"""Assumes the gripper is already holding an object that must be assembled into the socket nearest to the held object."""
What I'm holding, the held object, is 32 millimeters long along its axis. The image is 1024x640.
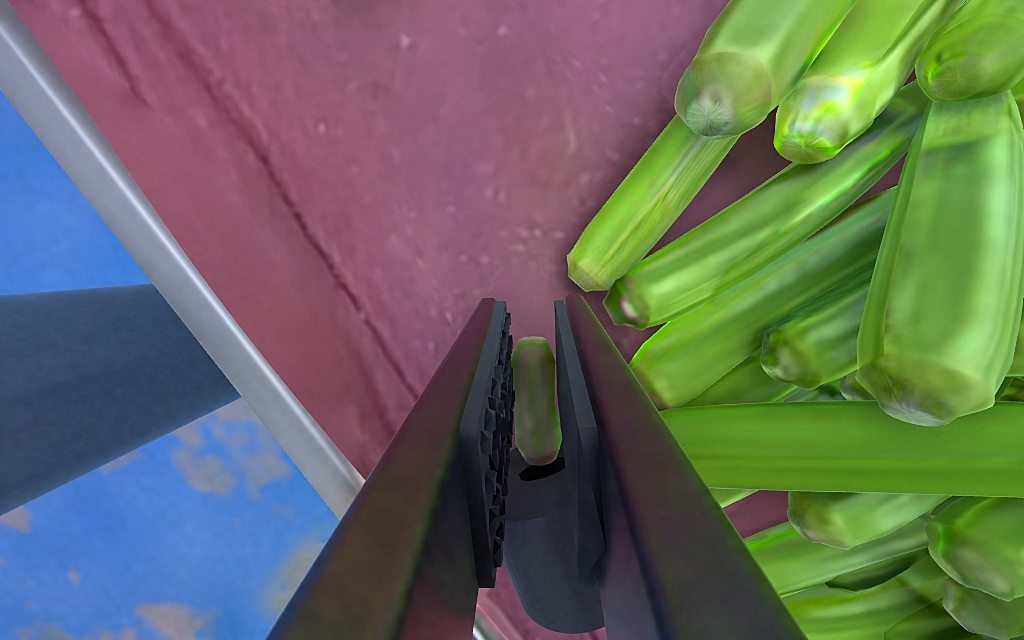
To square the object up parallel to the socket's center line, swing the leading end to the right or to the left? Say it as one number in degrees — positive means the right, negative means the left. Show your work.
Leading end at [540, 457]
30 mm back along its center line: [527, 347]
If it were straight, that would be at [497, 348]
The difference has a component of 26.7 px to the right
At about 4.29 px/mm, that's 26.7 / 4.29 = 6.2 mm
Its rear end leans asin(6.2 / 30) = 12° that way, so its leading end points to the left
=> 12

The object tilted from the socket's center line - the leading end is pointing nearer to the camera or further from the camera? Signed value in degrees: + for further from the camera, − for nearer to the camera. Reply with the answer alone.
11
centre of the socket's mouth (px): [543, 468]
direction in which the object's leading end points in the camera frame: [0.13, 0.94, 0.31]
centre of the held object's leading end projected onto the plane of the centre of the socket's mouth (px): [544, 467]
